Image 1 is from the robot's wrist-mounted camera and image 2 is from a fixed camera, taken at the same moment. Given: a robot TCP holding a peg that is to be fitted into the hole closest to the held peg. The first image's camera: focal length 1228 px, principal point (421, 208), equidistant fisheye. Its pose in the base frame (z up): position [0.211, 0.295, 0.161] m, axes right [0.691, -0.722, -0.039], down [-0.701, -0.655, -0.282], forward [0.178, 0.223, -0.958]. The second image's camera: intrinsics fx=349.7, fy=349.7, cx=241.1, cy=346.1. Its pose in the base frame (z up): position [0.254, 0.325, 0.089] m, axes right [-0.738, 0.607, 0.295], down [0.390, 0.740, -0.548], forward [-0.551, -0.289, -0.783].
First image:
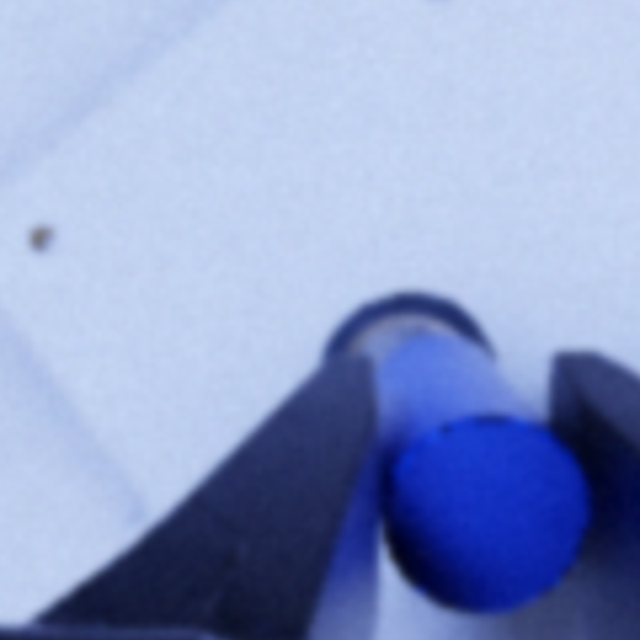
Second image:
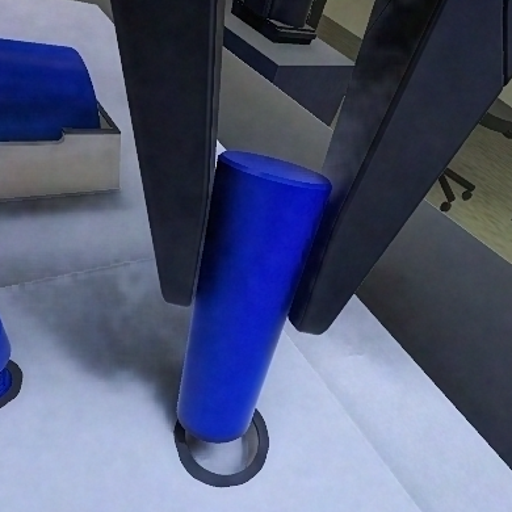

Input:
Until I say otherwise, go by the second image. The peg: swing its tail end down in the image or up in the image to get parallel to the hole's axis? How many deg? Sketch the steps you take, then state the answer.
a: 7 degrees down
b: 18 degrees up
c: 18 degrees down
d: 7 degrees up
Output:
Leading end at (213, 414)
30 mm back along its center line: (244, 294)
If it were straight, that would be at (260, 335)
The difference has a component of 45.3 px up in the image
At about 4.79 px/mm, that's 45.3 / 4.79 = 9.5 mm
Its tail end leans asin(9.5 / 30) = 18° that way, so its leading end points down in the image
Answer: c

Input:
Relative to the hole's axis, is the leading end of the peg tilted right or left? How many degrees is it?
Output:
right, 4 degrees

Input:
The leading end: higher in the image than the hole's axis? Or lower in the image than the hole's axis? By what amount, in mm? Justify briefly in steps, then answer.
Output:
Leading end at (213, 414), hole at (223, 435)
Gap along the axis ≈ 3.8 mm
Pushed straight in, it lands at (209, 421)
Its miss has a component of 12.7 px up in the image
Scale that way ≈ 4.23 px/mm
Offset = 12.7 / 4.23 = 3.0 mm
Answer: higher, 3.0 mm

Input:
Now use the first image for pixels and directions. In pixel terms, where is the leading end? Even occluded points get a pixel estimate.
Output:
(437, 400)

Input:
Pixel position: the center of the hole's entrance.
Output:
(407, 383)

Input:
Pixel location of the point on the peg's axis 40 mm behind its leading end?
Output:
(472, 485)

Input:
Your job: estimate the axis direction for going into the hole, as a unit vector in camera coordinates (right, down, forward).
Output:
[0.04, 0.28, 0.96]

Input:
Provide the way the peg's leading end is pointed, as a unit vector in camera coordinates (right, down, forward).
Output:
[-0.06, -0.02, 1.00]

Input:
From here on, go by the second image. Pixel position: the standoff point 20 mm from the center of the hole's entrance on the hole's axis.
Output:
(251, 396)

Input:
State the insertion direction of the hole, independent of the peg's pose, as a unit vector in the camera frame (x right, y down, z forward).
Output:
[-0.30, 0.55, 0.78]

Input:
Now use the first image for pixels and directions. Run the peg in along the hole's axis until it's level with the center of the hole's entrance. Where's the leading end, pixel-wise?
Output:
(438, 404)
